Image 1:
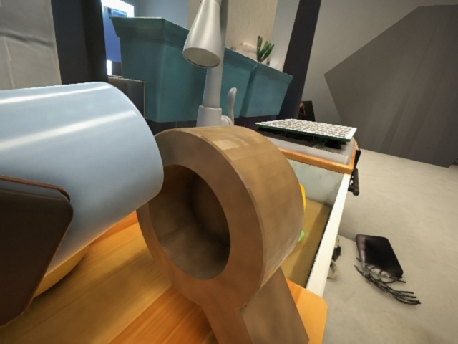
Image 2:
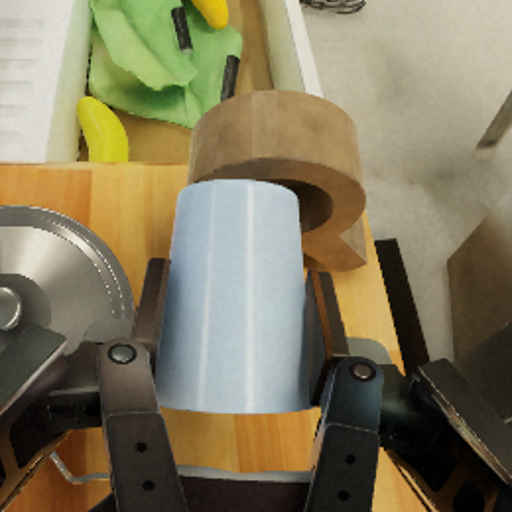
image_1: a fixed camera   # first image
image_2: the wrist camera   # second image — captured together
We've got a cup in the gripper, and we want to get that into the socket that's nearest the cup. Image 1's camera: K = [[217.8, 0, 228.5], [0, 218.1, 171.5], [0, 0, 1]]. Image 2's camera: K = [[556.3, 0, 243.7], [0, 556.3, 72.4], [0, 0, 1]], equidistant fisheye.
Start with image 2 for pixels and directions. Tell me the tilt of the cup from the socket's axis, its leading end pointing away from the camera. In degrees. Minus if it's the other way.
-15.2
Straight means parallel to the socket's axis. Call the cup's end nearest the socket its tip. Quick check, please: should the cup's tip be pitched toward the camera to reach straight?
No
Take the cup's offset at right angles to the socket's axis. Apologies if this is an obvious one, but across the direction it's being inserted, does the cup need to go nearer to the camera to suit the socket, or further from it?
further
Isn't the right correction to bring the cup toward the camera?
No
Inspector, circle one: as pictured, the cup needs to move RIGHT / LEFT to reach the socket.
Right
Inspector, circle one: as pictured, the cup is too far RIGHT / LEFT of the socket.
Left
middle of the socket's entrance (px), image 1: (182, 223)
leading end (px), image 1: (126, 143)
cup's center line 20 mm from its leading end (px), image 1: (56, 171)
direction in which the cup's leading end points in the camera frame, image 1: [0.61, -0.44, 0.66]
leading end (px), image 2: (237, 196)
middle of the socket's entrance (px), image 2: (275, 210)
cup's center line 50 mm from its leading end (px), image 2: (233, 354)
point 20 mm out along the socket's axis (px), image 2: (276, 259)
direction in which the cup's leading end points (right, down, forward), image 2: [0.02, -0.87, 0.49]
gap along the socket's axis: 11.4 mm
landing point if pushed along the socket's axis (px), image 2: (238, 167)
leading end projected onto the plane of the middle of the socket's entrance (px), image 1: (157, 140)
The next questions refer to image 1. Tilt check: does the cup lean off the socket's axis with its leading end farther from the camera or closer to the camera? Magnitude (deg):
closer, 6.6°
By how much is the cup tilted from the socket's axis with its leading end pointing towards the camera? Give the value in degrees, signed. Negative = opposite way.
6.6
